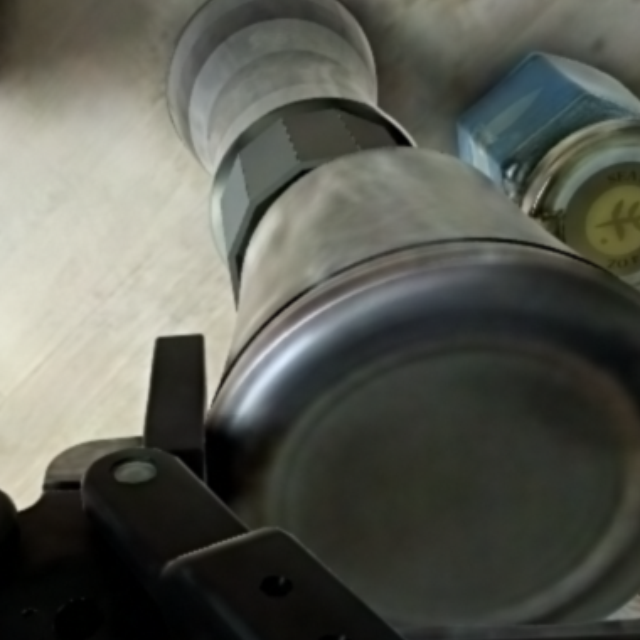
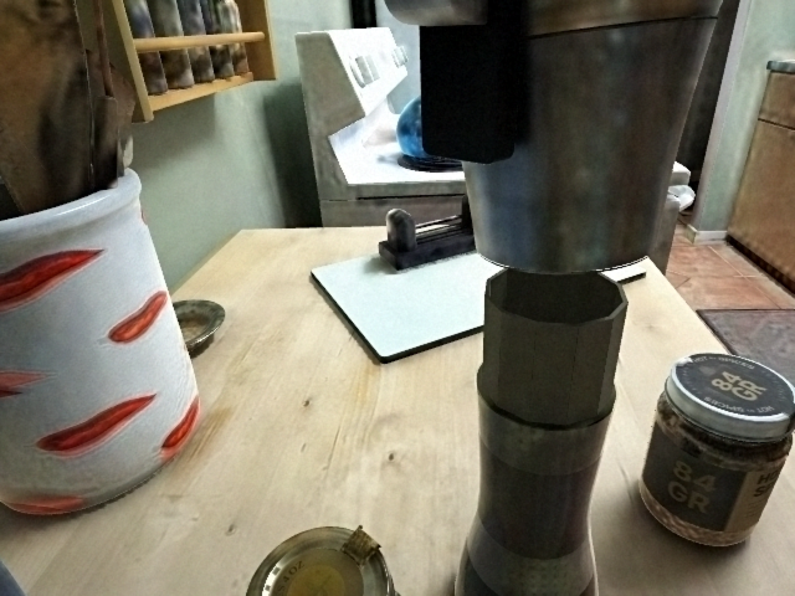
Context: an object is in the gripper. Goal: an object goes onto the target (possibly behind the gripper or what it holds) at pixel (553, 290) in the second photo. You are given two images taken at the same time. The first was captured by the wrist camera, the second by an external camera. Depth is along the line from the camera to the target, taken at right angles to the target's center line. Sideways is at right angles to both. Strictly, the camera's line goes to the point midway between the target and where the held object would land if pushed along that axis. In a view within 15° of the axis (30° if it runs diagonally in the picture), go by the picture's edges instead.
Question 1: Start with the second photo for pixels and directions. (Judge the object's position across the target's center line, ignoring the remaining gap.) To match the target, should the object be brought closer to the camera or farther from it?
Farther
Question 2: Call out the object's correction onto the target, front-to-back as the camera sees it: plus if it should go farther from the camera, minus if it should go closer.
+5.6 mm
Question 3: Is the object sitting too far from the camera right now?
No
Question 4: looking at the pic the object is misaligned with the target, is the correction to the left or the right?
to the left
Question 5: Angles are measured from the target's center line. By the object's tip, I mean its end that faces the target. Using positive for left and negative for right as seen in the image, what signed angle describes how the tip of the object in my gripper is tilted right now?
-4.0°
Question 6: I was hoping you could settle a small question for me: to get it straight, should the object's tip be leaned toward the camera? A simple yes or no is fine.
No
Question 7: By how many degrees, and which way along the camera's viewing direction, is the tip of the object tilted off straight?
3.6° toward the camera
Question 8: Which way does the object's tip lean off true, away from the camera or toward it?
Toward
